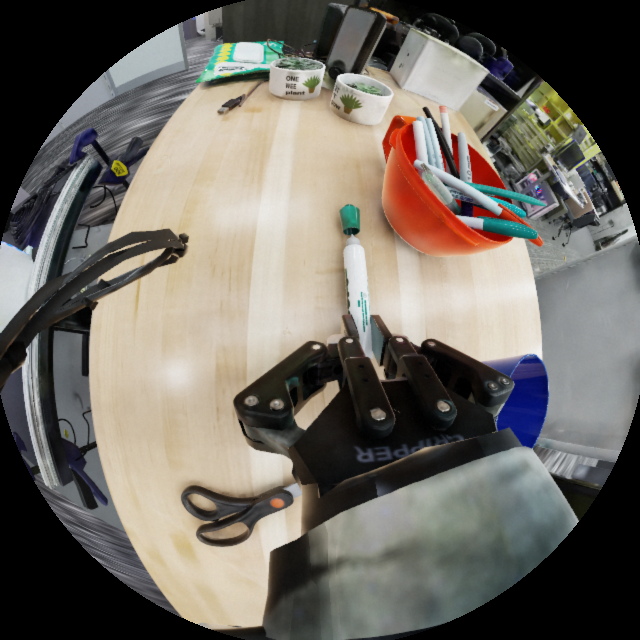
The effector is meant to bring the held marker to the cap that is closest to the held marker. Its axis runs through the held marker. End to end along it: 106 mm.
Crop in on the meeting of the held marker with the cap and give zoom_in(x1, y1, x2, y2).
zoom_in(310, 200, 410, 300)
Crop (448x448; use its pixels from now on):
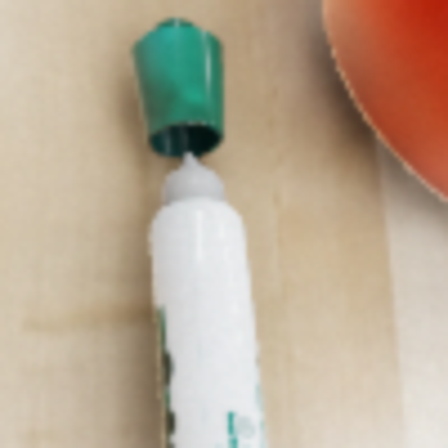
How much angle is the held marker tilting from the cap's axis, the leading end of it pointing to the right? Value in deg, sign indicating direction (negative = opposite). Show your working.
Leading end at (188, 154)
50 mm back along its center line: (211, 393)
If it were straight, that would be at (210, 400)
The difference has a component of 1.3 px to the right
At about 5.65 px/mm, that's 1.3 / 5.65 = 0.2 mm
Its back end leans asin(0.2 / 50) = 0° that way
So: 0
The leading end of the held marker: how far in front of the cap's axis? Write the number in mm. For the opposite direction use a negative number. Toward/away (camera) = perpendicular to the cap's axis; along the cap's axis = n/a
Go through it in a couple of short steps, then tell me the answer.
Leading end at (188, 154), cap at (186, 140)
Gap along the axis ≈ 4.2 mm
Pushed straight in, it lands at (187, 135)
Its miss has a component of 5.1 px toward the viewer
Scale that way ≈ 2.49 px/mm
Offset = 5.1 / 2.49 = 2.0 mm
So: 2.0
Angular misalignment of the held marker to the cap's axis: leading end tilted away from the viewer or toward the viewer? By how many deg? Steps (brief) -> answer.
If it were straight, the held marker would be seen about 61° from end-on
It's seen about 56° from end-on
Its back end leans 61 - 56 = 5° toward the viewer, so its leading end points away from the viewer
So: Away, 5°
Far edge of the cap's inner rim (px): (187, 157)
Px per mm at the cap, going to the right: 5.1
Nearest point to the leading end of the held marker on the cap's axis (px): (187, 159)
